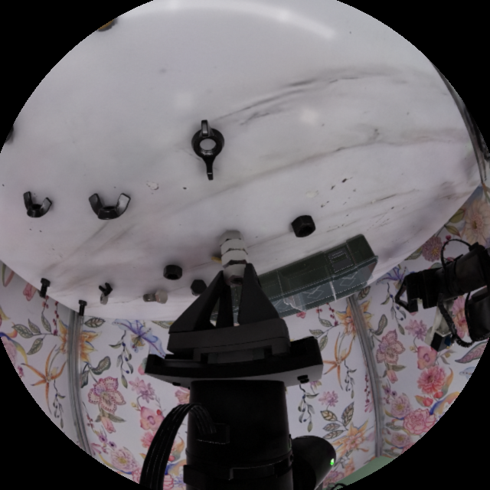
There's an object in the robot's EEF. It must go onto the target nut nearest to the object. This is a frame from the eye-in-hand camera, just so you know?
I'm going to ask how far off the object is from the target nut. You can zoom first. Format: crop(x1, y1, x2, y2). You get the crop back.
crop(180, 220, 280, 320)
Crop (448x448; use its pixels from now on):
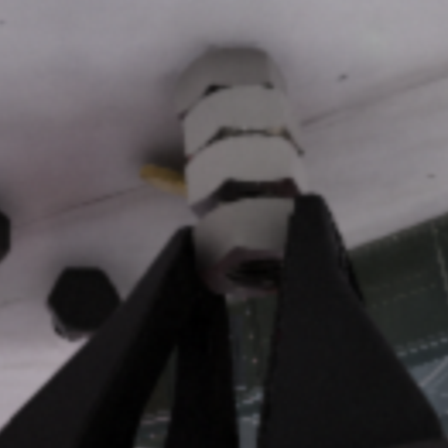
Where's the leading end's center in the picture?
(253, 223)
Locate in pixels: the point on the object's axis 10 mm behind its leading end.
(259, 266)
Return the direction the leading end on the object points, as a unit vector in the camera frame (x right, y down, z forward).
[-0.14, -0.82, 0.56]
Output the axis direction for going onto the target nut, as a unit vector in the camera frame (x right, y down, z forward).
[-0.15, -0.83, 0.54]
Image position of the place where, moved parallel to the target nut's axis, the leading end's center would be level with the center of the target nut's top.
(250, 204)
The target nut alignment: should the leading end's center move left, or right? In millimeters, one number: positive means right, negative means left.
0.1
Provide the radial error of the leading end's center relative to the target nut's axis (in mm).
2.9 mm
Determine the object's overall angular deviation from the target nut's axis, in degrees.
1°
